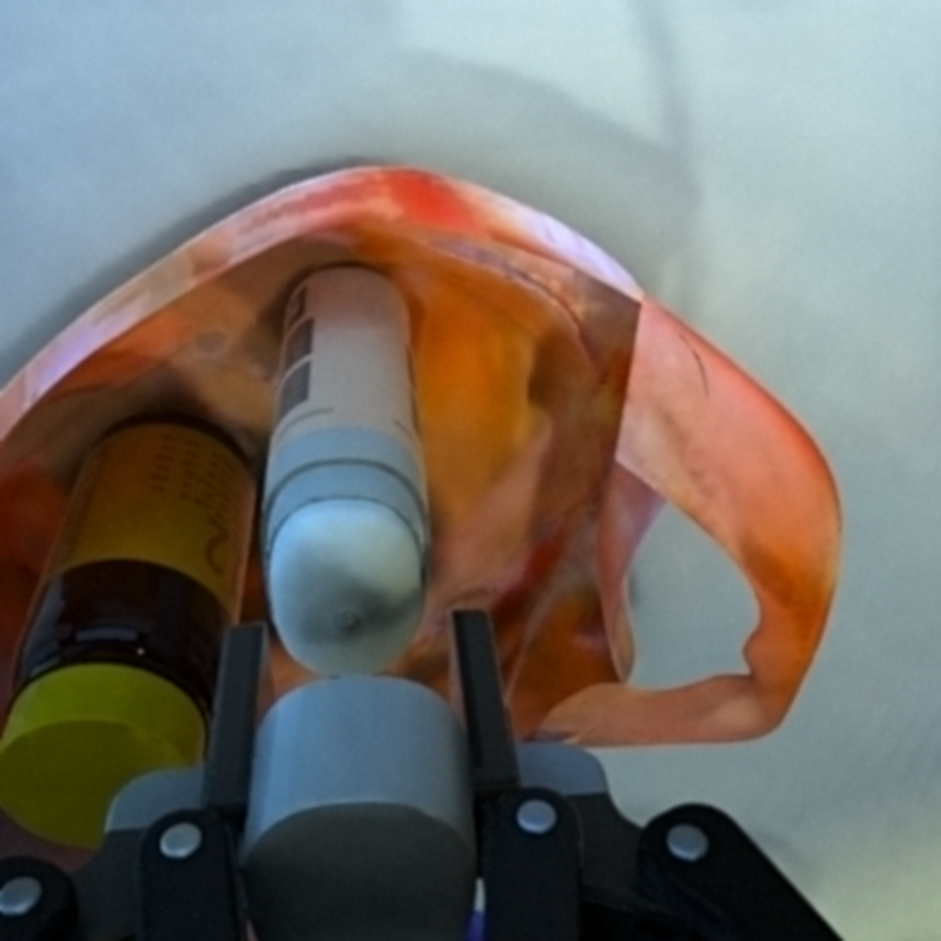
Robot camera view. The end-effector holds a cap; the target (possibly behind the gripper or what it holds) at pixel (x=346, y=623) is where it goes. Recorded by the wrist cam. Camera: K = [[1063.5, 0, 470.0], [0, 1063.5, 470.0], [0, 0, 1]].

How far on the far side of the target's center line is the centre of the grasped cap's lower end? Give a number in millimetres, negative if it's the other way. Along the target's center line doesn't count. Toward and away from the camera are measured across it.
1.7

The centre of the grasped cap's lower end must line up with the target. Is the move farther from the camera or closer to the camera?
closer

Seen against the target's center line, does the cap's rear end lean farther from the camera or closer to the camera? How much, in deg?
1° farther

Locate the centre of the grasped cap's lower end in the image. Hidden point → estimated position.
(363,777)

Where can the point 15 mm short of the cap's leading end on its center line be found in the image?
(361,865)

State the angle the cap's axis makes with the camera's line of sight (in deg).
52

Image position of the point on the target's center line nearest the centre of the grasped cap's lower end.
(343,770)

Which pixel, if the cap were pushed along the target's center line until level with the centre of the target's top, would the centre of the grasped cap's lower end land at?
(362,630)

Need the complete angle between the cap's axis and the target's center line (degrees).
1
